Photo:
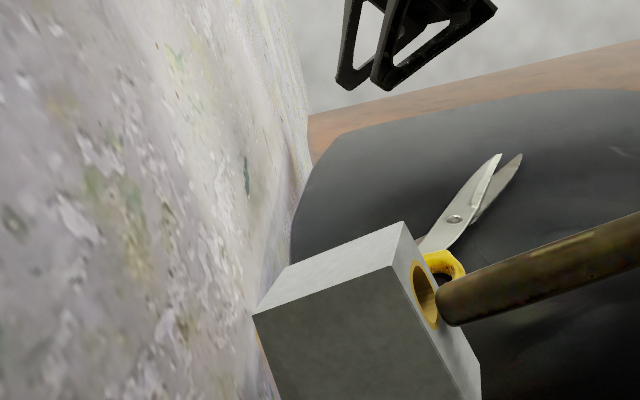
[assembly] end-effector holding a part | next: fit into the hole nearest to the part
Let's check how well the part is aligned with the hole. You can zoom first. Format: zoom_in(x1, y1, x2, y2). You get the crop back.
zoom_in(310, 70, 640, 400)
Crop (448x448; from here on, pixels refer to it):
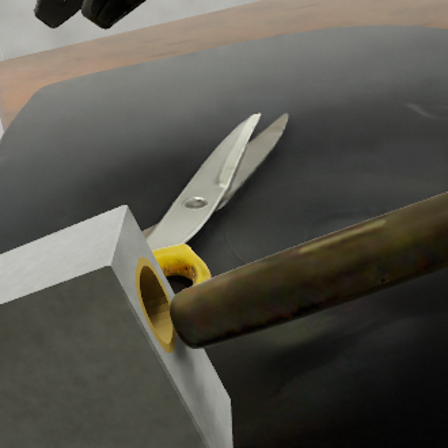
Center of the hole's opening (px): x=156, y=303
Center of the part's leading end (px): x=177, y=323
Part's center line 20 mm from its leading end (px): x=274, y=289
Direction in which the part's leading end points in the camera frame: [-0.80, 0.42, 0.43]
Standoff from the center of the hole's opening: 1.8 mm
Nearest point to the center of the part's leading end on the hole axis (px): x=165, y=300
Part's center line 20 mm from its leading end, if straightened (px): x=276, y=293
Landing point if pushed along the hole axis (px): x=169, y=326
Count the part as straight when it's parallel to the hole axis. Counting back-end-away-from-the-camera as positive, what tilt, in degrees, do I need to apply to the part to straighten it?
3 degrees
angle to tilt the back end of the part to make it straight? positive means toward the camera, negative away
-3°
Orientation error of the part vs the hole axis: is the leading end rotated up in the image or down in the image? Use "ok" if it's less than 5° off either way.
ok
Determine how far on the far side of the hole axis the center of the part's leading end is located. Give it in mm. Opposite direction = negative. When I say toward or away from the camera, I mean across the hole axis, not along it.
3.0
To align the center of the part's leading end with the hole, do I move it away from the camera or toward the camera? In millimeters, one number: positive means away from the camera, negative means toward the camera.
-3.0
